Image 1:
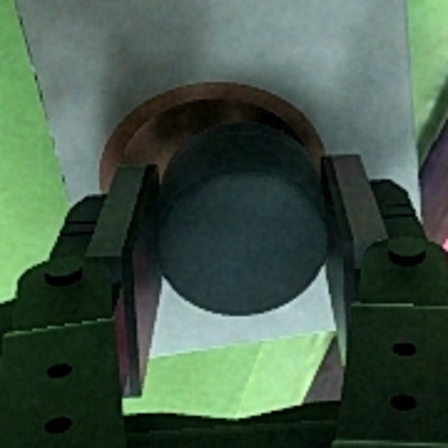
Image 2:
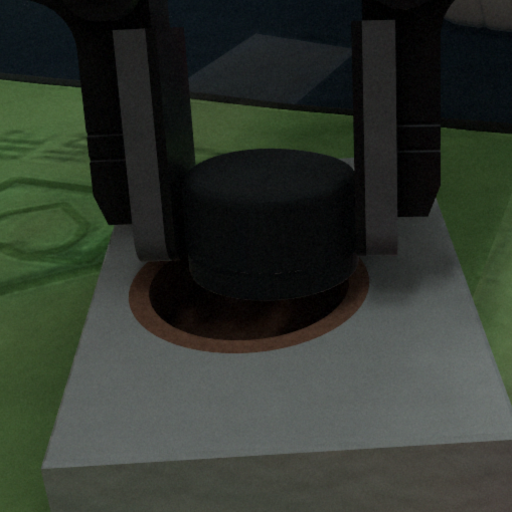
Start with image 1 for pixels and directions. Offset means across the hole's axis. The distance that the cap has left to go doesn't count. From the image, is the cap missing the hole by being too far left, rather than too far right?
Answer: No

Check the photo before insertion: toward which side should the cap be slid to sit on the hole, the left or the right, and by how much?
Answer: The left, 4.7 mm

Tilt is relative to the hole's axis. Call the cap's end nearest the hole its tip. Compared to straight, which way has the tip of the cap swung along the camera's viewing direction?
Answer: Away from the camera

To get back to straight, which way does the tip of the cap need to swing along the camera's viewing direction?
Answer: Toward the camera
